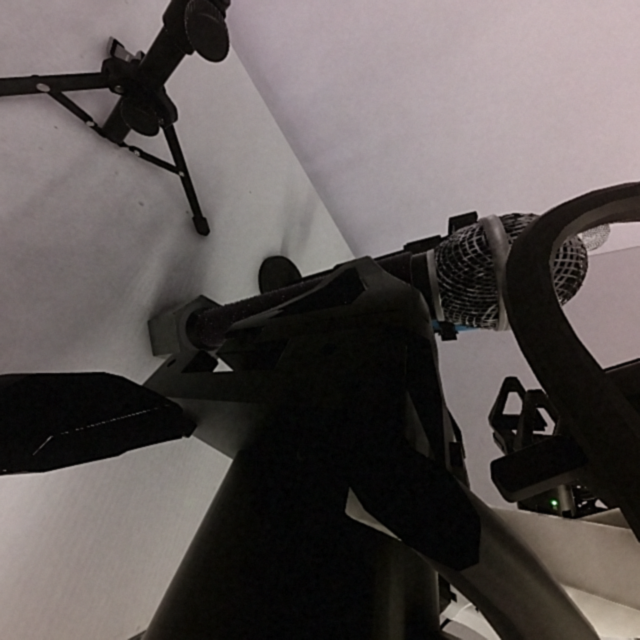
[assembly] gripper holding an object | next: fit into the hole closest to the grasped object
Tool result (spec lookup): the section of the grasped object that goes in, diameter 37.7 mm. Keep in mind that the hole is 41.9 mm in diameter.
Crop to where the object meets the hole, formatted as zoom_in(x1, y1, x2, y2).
zoom_in(160, 290, 260, 390)
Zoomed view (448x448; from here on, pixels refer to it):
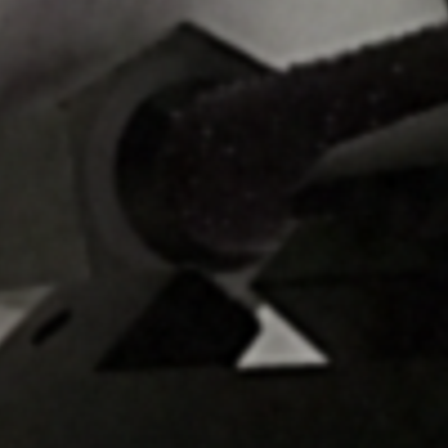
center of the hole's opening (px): [216, 174]
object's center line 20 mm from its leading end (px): [297, 159]
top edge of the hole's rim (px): [193, 77]
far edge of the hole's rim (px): [300, 157]
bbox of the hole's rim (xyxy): [114, 77, 302, 274]
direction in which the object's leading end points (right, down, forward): [-0.85, 0.13, 0.51]
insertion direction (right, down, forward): [-0.85, 0.14, 0.50]
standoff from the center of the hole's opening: 2.6 mm
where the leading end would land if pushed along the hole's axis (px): [230, 171]
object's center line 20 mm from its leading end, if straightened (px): [298, 157]

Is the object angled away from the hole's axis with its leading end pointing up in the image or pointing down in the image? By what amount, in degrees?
up, 1 deg

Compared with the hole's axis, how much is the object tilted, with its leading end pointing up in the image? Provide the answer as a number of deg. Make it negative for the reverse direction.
1

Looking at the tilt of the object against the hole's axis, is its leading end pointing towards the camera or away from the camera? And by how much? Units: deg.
away, 1 deg

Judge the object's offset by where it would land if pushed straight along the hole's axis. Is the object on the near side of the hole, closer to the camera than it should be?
No

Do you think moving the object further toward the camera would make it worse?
No
